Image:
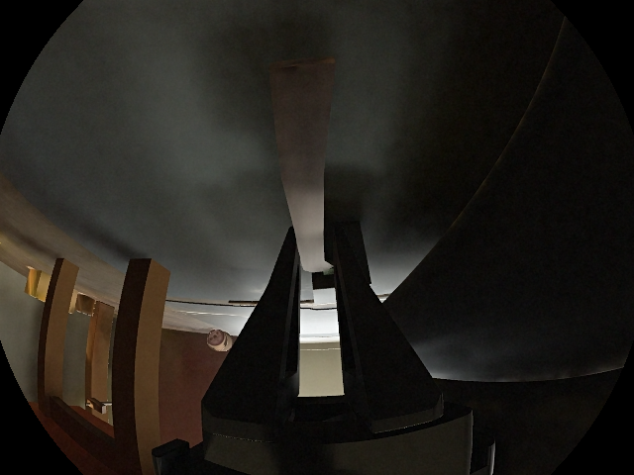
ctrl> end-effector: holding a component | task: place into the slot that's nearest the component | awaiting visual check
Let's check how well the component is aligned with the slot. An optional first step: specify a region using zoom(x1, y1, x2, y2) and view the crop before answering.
zoom(250, 190, 380, 320)
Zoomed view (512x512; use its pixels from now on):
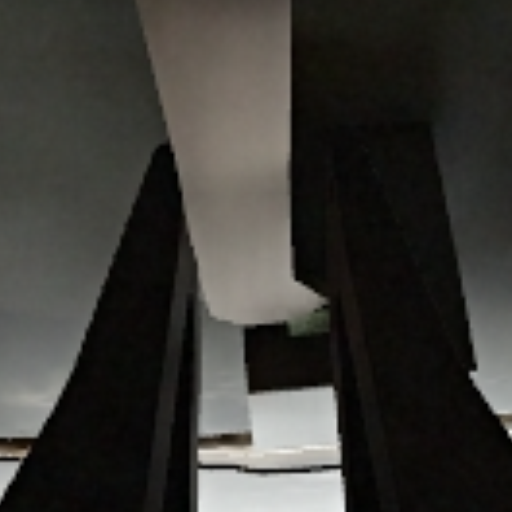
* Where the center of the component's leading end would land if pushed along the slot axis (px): (268, 331)
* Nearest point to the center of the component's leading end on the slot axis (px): (346, 304)
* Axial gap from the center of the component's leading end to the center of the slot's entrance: 6.6 mm
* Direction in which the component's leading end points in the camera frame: [0.01, 0.38, 0.93]
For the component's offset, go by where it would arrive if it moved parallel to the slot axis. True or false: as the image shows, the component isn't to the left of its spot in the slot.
False
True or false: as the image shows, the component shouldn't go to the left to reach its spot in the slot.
True
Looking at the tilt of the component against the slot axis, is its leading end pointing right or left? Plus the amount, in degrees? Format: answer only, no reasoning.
Left, 1°
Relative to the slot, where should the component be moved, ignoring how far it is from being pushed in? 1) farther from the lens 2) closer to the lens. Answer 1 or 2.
1
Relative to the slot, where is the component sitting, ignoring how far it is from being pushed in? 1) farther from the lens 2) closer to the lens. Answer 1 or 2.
2
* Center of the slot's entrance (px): (344, 319)
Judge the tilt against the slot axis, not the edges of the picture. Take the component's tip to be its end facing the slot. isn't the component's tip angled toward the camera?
no
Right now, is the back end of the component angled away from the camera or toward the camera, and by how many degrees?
Toward the camera, 7 degrees
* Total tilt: 7°
